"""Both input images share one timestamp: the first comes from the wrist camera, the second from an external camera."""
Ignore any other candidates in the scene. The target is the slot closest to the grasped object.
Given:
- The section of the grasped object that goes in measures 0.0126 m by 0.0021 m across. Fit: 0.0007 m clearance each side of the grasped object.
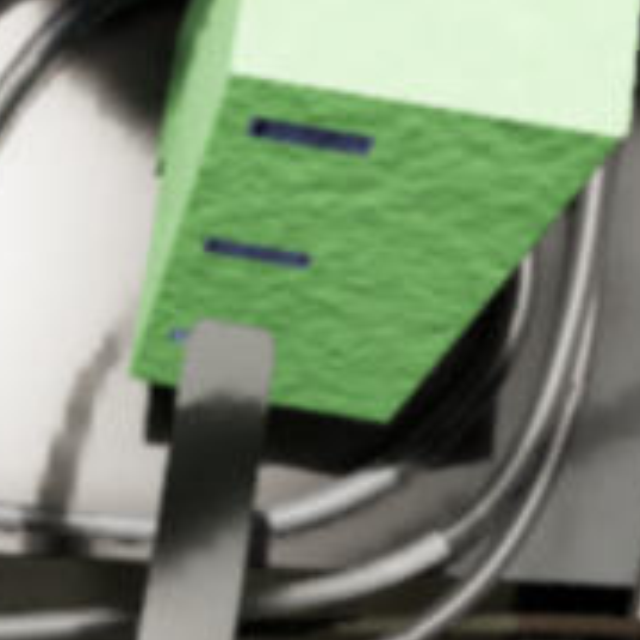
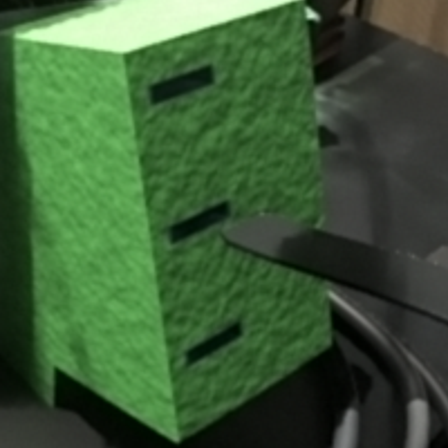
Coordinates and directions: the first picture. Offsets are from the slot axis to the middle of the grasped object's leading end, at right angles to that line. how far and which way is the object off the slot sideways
1.5 mm left
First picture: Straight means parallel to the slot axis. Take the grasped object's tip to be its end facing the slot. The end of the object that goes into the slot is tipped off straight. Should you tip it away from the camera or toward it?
away
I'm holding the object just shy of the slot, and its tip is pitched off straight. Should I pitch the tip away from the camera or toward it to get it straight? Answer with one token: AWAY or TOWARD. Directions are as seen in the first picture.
AWAY
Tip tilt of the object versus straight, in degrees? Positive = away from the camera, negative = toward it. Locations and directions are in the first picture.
-3°
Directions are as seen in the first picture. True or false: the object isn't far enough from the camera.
True
